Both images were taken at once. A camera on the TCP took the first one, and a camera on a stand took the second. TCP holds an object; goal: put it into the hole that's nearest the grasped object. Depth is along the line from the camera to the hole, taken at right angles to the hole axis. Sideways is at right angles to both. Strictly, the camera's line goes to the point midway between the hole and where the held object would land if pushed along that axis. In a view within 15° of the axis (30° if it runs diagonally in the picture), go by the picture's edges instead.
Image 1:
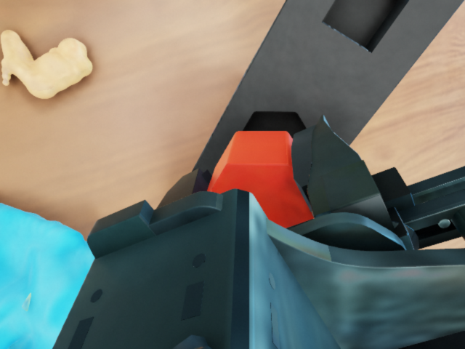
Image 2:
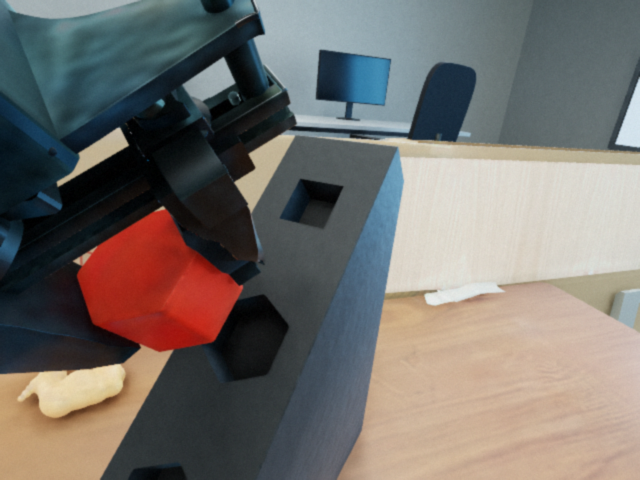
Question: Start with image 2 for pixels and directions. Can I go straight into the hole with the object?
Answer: Not yet. Tilt the object's back end 3 degrees farther from the camera, pivoting on its leading end. Shift the object 0.9 mm down in the image and 3.9 mm closer to the camera. Then slide it straight in.
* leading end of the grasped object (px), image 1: (262, 169)
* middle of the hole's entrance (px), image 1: (275, 145)
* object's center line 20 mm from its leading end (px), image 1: (260, 198)
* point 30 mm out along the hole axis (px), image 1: (269, 175)
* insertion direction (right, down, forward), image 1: [0.17, -0.44, 0.88]
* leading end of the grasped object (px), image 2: (190, 299)
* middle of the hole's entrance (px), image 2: (244, 336)
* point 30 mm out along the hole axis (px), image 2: (200, 308)
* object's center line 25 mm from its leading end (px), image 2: (140, 263)
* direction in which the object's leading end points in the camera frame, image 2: [0.22, 0.50, 0.84]
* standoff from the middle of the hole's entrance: 31.8 mm
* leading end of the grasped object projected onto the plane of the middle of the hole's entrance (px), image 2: (238, 329)
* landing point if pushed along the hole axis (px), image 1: (269, 138)

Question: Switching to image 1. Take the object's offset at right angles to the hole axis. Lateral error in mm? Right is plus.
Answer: -3.0 mm
